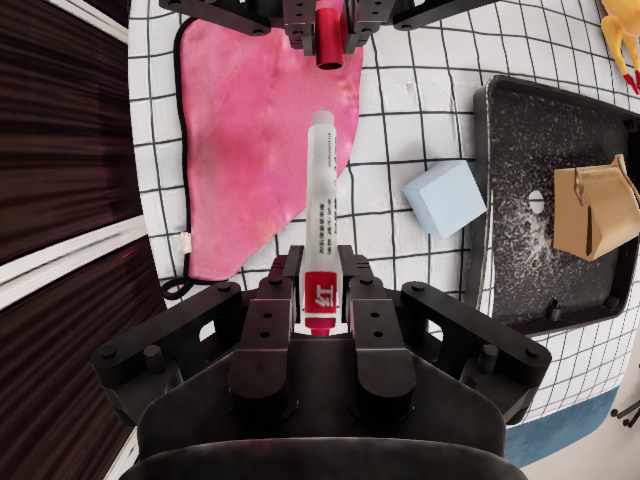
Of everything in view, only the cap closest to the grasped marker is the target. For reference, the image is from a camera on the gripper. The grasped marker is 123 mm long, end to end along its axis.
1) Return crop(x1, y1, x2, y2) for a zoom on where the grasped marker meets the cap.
crop(240, 30, 390, 180)
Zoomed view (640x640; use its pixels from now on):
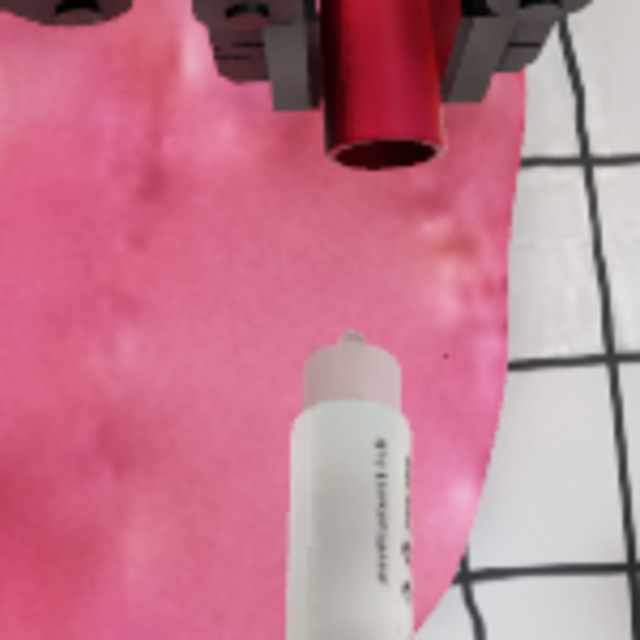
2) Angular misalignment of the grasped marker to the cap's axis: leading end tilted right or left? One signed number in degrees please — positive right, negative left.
3
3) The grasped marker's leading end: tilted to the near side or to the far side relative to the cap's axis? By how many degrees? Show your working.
If it were straight, the grasped marker would be seen about 81° from end-on
It's seen about 54° from end-on
Its back end leans 81 - 54 = 27° to the near side, so its leading end points to the far side
=> 27 deg to the far side
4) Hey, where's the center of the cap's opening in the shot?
(385, 154)
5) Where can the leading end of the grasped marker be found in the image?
(352, 332)
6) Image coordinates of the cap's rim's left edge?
(333, 158)
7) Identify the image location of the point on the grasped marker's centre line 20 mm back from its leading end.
(351, 459)
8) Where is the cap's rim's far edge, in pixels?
(385, 168)
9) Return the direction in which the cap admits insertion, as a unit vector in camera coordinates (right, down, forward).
[-0.06, -0.97, -0.24]
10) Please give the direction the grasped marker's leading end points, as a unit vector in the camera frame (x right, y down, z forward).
[0.01, -0.98, 0.22]
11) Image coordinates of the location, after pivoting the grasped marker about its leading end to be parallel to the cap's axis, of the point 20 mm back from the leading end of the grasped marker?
(361, 479)
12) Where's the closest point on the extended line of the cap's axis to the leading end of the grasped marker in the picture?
(397, 330)
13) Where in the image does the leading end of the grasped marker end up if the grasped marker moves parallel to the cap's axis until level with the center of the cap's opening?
(339, 156)
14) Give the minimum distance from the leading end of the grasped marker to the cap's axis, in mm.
6.1
